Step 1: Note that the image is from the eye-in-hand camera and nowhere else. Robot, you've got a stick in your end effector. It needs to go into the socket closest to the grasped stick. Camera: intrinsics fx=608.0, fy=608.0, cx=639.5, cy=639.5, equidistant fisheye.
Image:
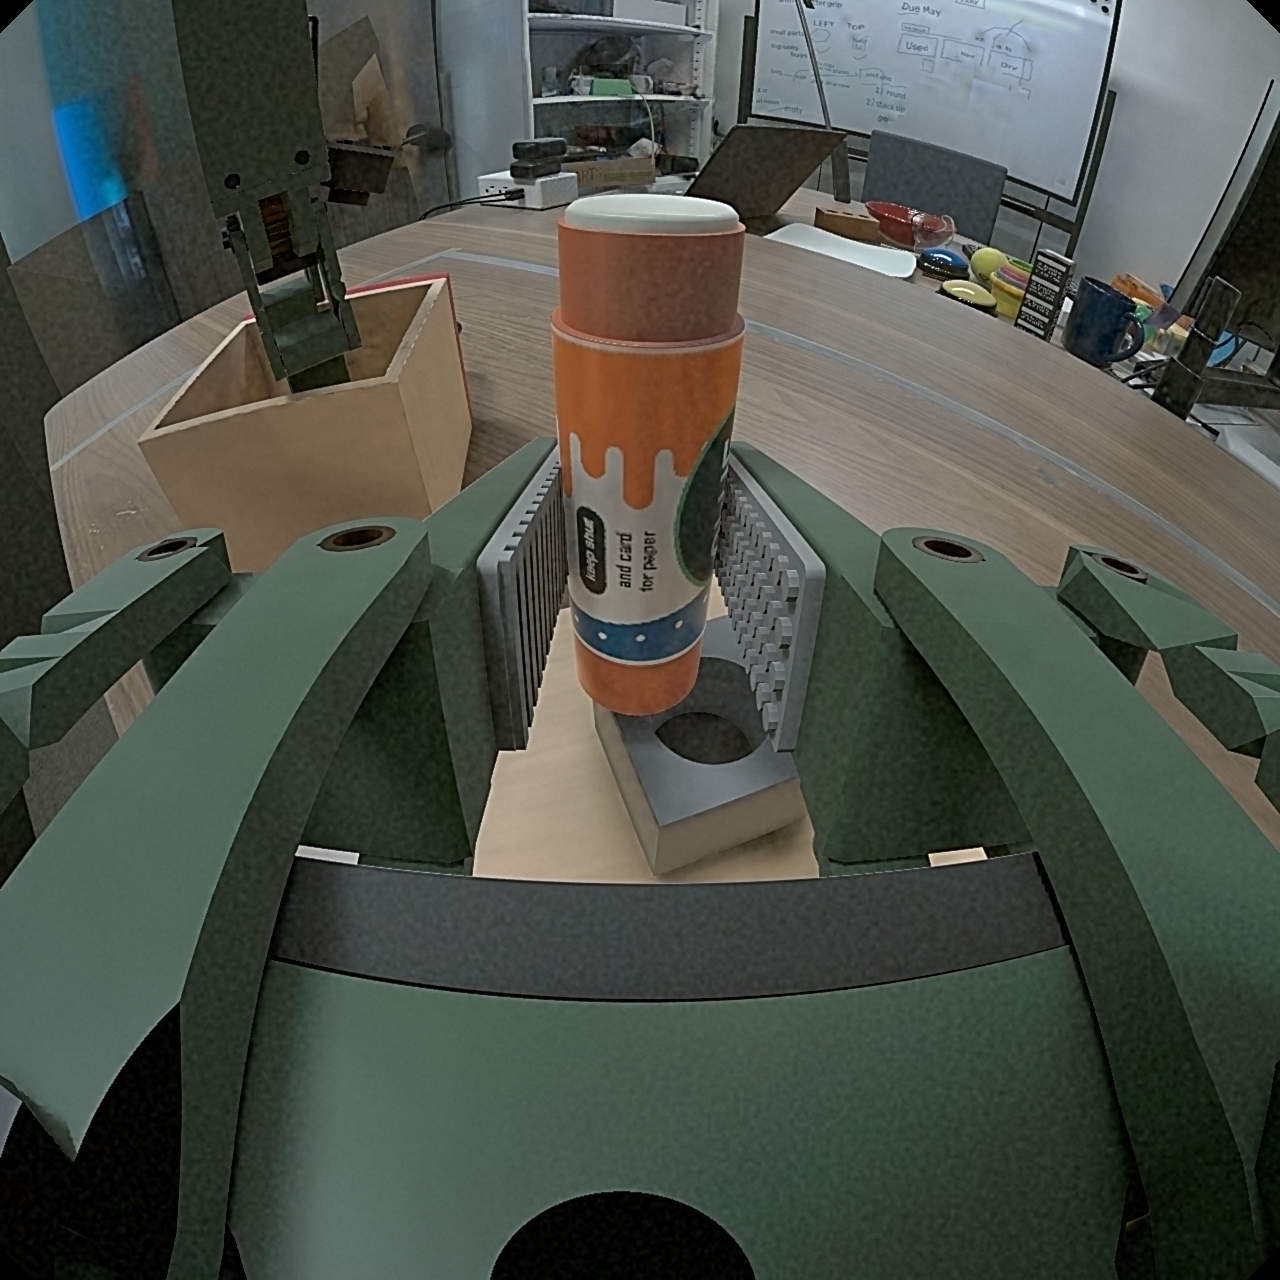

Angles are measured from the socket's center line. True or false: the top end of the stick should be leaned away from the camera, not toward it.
False
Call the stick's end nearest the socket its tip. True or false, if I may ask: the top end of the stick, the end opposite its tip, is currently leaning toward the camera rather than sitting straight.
False
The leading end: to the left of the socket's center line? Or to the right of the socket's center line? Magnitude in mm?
18.1 mm left
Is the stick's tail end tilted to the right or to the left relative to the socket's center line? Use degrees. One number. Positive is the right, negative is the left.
0
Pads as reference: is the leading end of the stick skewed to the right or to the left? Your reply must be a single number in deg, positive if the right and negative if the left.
0
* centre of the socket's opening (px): (710, 707)
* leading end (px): (637, 666)
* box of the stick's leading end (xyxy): [576, 621, 697, 716]
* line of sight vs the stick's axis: 39°
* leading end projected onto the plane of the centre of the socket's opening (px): (636, 699)
